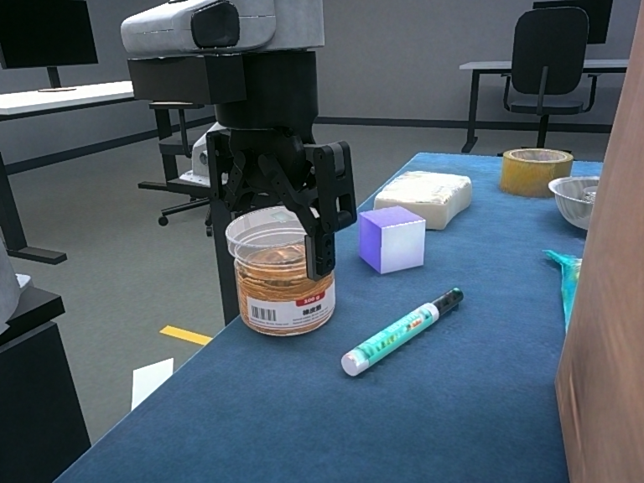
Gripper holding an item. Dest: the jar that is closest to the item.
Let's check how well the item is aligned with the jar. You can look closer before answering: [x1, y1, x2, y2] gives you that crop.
[190, 160, 400, 370]
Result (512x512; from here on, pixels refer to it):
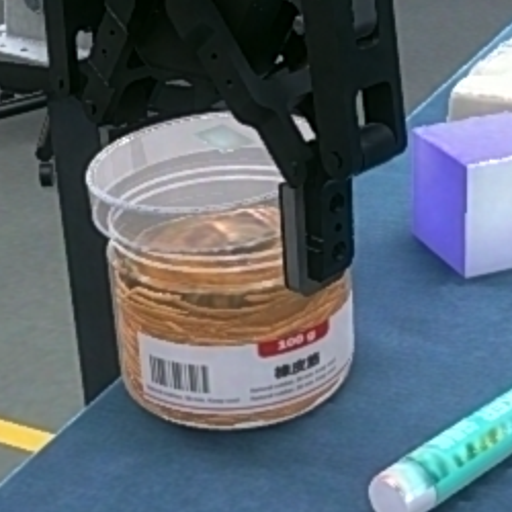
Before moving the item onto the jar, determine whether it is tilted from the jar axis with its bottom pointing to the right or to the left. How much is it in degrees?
4° right
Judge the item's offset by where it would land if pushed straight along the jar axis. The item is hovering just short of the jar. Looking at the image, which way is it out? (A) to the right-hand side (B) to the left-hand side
B
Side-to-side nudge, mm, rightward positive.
3 mm
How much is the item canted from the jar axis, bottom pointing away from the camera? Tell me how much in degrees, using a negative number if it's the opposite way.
+2
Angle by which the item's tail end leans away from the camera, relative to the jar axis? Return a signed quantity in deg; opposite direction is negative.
-2
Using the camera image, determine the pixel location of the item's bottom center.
(217, 195)
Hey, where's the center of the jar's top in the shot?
(227, 206)
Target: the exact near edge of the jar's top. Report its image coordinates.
(231, 257)
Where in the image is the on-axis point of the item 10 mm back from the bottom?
(213, 168)
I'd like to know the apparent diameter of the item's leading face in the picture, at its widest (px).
251
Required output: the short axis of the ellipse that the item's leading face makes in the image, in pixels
102
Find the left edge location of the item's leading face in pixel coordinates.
(93, 211)
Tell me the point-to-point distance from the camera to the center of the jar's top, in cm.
39.4 cm
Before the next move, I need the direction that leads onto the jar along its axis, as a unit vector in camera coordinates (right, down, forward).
[0.03, 0.92, 0.38]
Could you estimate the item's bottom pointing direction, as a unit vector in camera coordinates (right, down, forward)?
[0.09, 0.90, 0.42]
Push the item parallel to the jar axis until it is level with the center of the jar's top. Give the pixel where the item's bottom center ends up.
(218, 209)
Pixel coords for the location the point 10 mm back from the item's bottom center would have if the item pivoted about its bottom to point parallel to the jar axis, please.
(215, 167)
